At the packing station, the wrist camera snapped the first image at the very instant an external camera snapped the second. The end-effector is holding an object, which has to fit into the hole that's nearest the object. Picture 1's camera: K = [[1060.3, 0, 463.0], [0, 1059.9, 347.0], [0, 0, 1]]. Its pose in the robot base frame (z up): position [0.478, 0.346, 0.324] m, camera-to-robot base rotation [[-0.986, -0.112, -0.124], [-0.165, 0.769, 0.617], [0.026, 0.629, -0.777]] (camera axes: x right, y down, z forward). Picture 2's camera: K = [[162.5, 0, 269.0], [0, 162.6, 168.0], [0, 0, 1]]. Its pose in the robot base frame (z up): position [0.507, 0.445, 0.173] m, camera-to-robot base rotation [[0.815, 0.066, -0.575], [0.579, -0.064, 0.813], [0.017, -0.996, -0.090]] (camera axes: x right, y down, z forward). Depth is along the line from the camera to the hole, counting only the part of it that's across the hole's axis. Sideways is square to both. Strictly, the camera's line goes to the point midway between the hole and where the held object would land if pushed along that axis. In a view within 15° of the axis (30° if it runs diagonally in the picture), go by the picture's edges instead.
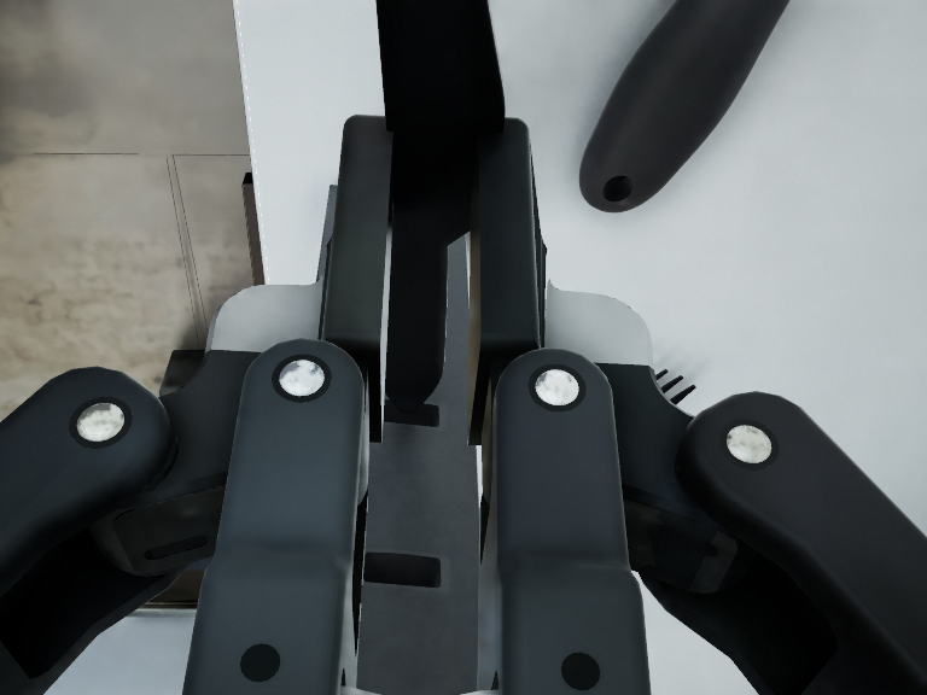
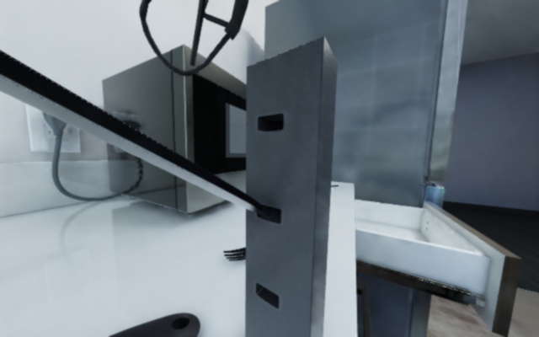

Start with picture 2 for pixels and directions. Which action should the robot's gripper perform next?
Swing the object's rear end 22° down in the image and 23° away from the camera, pivoting on its leading end. Turn it 3° clockwise, as seen from its rear end. Then push it straight in.
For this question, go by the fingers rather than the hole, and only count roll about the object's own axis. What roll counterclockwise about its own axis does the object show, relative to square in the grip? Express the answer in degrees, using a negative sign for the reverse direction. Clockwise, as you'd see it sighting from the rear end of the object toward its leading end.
2
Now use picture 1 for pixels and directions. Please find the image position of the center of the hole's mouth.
(406, 412)
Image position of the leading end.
(406, 408)
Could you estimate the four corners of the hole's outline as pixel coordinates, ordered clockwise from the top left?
(374, 397), (439, 404), (439, 427), (372, 420)
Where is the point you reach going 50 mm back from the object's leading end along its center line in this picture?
(410, 329)
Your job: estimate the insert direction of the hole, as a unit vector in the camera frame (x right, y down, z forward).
[-0.16, 0.77, 0.62]
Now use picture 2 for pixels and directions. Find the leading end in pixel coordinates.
(266, 214)
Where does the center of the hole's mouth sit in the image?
(268, 213)
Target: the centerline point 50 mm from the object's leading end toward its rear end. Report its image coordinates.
(186, 171)
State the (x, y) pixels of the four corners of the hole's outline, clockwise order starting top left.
(257, 203), (281, 209), (280, 224), (256, 217)
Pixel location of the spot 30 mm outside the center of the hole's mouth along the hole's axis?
(220, 237)
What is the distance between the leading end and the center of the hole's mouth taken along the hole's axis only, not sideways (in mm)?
1.7 mm
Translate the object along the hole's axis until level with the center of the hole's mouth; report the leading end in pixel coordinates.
(268, 213)
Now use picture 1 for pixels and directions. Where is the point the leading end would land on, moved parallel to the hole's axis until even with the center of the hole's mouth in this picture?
(405, 413)
